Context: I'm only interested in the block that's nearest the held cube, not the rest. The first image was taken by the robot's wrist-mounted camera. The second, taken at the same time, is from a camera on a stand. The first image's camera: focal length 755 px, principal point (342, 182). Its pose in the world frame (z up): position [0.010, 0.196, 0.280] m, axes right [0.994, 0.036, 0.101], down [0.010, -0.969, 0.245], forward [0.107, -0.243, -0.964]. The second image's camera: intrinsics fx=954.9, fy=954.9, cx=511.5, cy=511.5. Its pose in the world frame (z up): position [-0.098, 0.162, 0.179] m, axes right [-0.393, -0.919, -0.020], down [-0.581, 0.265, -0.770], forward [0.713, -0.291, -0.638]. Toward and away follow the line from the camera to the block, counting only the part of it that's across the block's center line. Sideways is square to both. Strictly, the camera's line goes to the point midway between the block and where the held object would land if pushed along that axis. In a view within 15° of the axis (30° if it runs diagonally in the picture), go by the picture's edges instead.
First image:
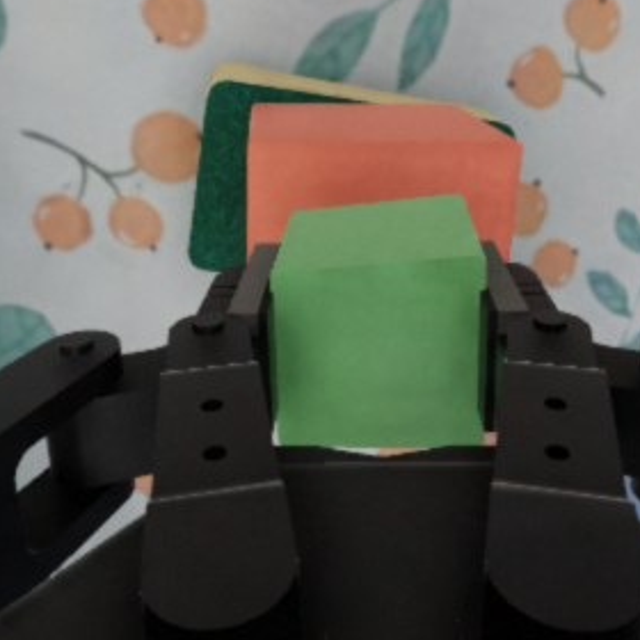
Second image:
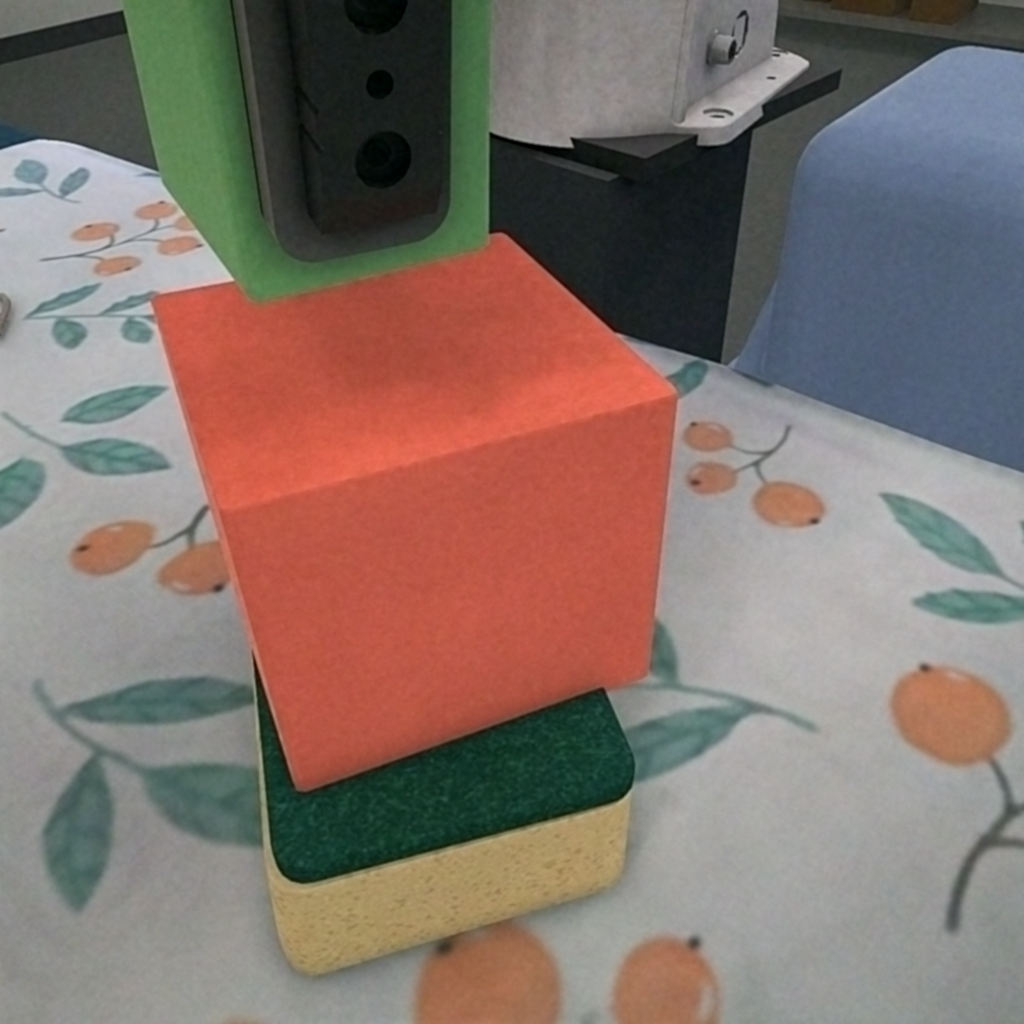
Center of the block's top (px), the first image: (381, 275)
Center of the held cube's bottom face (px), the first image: (377, 276)
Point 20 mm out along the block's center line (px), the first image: (394, 306)
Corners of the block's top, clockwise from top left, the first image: (246, 137), (524, 141), (500, 397), (244, 403)
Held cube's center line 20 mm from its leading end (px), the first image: (379, 312)
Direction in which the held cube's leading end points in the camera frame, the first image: [0.02, -0.23, 0.97]
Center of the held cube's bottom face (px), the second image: (321, 216)
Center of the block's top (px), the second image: (391, 338)
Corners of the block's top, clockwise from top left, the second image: (147, 294), (506, 225), (683, 391), (211, 515)
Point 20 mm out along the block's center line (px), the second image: (378, 224)
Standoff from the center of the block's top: 25.0 mm
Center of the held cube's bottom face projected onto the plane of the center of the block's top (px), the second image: (344, 365)
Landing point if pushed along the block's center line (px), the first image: (363, 240)
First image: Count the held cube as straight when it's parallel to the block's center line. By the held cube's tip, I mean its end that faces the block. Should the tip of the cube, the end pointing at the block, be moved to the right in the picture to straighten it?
No
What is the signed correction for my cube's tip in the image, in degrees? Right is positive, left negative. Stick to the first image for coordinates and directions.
-6°
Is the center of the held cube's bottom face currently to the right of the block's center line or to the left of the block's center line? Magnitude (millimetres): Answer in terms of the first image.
0.9 mm left
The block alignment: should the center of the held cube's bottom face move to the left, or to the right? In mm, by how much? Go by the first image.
0.9 mm right
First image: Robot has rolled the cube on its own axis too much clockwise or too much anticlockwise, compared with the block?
anticlockwise
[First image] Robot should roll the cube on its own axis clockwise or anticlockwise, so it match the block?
clockwise
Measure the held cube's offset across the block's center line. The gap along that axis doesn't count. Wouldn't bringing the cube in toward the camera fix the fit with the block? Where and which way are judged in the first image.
No
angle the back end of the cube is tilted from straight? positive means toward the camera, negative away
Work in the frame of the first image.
+3°
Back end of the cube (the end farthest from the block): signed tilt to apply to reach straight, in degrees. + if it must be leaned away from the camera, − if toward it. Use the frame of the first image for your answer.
3°
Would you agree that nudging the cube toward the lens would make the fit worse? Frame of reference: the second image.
Yes
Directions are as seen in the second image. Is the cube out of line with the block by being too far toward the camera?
Yes
